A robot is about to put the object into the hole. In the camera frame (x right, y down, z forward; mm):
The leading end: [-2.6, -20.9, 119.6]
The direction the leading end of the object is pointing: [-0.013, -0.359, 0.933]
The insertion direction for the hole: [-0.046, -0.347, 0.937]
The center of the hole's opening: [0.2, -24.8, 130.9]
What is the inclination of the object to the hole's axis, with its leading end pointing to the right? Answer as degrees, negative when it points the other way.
2

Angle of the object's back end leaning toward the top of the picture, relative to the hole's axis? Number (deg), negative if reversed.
-1

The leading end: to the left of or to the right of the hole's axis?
left
